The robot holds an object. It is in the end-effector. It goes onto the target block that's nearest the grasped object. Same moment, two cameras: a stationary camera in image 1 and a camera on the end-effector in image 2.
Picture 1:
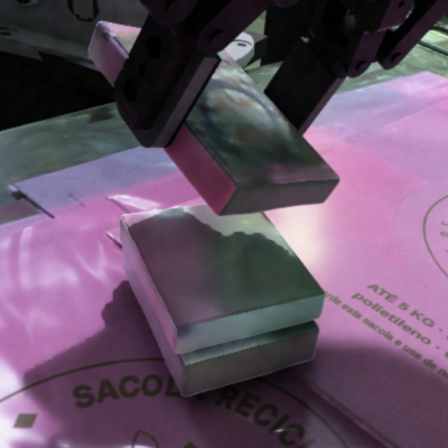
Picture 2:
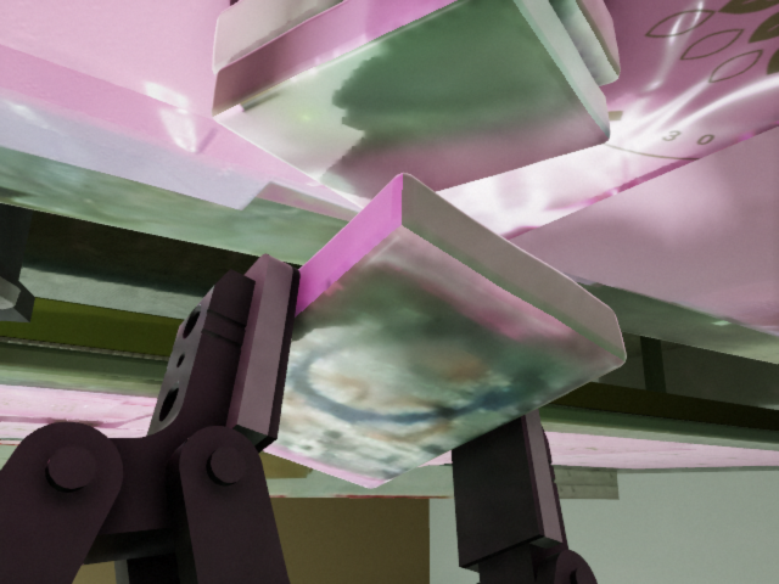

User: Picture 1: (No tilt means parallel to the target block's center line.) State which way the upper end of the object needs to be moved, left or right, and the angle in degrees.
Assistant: Left, 22 degrees
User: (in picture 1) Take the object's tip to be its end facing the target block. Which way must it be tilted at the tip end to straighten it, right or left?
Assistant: right
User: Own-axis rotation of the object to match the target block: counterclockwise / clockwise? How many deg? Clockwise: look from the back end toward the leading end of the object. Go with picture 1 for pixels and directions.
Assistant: 17° clockwise
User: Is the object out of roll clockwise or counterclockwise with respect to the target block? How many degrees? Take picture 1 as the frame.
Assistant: 17° counterclockwise
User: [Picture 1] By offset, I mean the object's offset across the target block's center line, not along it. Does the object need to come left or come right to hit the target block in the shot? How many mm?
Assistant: Right, 7.5 mm
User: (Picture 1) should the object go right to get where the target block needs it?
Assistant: yes
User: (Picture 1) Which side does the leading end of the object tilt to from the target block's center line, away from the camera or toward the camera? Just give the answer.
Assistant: Away
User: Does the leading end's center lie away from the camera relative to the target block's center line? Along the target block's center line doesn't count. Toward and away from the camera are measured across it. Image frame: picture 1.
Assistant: Yes
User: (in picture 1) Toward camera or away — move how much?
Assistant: 7.5 mm toward the camera.
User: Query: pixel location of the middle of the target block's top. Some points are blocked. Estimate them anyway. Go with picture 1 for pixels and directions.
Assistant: (220, 251)
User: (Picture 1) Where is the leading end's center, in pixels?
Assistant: (209, 133)
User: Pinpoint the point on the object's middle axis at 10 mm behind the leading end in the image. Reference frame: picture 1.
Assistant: (222, 111)
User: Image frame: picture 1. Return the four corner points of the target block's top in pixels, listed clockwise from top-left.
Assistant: (117, 213), (252, 195), (329, 292), (176, 329)
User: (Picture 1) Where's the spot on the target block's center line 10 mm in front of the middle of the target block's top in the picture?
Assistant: (222, 231)
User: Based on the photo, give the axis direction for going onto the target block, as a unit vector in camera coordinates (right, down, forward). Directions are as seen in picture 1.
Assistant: [-0.19, 0.79, 0.58]
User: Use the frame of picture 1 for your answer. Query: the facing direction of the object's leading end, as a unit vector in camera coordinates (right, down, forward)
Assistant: [-0.55, 0.67, 0.50]
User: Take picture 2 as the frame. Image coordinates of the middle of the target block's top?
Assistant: (414, 132)
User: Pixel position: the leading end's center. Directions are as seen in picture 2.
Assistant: (385, 341)
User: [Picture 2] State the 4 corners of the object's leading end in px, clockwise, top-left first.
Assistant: (189, 370), (401, 162), (619, 306), (375, 443)
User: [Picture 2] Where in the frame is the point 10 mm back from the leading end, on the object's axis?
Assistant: (382, 380)
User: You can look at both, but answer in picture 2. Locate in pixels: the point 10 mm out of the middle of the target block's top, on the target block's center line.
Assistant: (413, 171)
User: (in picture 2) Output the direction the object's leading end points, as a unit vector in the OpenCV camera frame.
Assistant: [0.04, -0.76, 0.64]
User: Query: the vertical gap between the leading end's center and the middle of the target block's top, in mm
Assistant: 46.9
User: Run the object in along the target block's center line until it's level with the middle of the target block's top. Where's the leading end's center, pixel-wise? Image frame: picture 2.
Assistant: (388, 152)
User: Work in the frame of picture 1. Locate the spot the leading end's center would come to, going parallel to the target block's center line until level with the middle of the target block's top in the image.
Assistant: (202, 239)
